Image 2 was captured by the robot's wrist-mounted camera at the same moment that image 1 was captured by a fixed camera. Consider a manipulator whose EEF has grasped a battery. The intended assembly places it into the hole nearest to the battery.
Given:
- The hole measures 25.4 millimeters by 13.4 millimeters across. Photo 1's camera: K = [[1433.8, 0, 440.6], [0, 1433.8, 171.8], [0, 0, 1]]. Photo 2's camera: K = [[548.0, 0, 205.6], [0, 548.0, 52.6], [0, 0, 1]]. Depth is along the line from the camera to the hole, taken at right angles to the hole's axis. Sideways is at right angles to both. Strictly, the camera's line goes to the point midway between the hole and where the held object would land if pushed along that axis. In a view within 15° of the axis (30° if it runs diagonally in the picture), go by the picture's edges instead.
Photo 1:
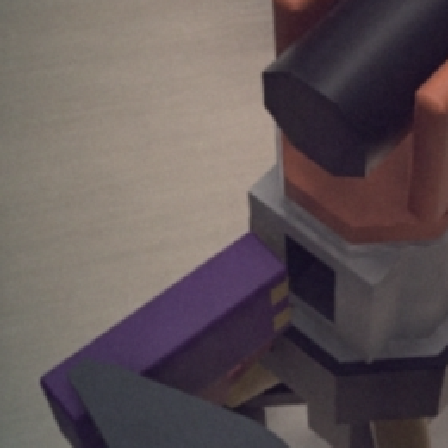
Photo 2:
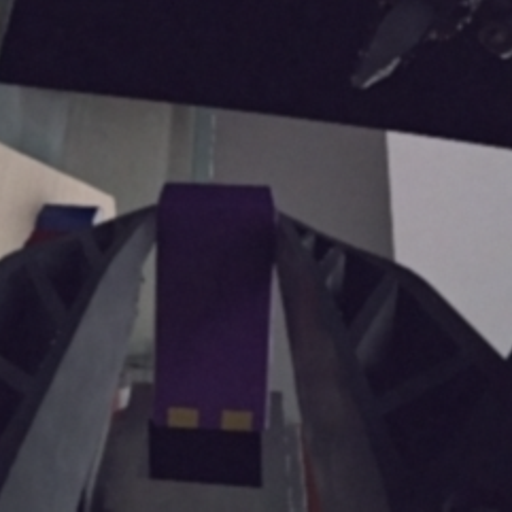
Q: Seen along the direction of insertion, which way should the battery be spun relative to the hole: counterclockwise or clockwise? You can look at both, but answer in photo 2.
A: It should be spun clockwise.
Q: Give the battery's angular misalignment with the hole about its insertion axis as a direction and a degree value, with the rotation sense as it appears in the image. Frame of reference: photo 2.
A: anticlockwise 2.2 deg
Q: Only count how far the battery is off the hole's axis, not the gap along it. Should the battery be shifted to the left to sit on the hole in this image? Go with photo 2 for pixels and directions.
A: Yes
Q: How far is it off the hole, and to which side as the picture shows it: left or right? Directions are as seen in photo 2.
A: 2 mm to the right
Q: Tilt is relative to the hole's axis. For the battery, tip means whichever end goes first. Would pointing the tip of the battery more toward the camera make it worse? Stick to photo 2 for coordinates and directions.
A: Yes
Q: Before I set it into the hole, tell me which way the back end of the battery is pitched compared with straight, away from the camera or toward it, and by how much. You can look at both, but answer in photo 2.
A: Away from the camera by 9.5°
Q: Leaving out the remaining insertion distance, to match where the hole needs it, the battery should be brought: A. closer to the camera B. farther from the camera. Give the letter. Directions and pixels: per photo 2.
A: A
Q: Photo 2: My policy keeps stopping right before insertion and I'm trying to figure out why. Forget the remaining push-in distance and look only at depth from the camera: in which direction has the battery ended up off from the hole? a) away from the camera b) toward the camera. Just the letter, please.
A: a
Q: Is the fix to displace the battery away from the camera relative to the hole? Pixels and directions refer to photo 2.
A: No
